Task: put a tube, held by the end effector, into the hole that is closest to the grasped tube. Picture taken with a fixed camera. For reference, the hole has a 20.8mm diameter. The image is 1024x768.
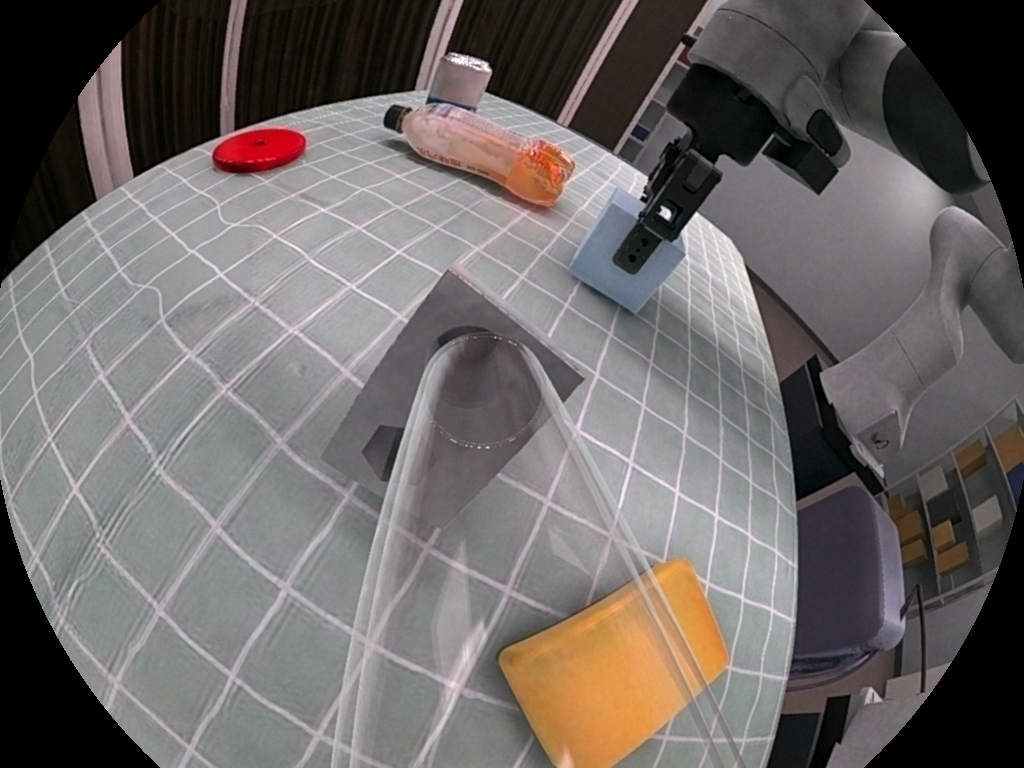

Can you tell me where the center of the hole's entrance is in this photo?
(468, 368)
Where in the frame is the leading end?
(483, 393)
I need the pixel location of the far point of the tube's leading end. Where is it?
(487, 447)
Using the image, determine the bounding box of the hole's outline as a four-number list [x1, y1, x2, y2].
[424, 325, 511, 408]
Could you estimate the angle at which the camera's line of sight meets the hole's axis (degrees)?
19 deg
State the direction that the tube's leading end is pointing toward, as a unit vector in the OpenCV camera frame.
[-0.11, -0.37, 0.92]
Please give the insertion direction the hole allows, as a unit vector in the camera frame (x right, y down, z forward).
[-0.12, -0.36, 0.92]
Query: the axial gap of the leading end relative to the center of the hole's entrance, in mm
28.5 mm
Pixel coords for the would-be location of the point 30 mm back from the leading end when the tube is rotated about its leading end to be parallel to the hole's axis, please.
(502, 532)
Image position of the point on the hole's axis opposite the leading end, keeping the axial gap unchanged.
(469, 425)
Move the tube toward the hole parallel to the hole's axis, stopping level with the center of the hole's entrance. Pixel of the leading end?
(478, 345)
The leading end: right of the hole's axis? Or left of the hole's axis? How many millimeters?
Right, 2.7 mm
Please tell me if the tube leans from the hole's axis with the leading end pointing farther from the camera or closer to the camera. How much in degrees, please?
Closer, 1 deg
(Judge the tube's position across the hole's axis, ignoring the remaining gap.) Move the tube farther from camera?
Yes
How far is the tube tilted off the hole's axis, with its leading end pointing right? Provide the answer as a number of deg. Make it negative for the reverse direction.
1
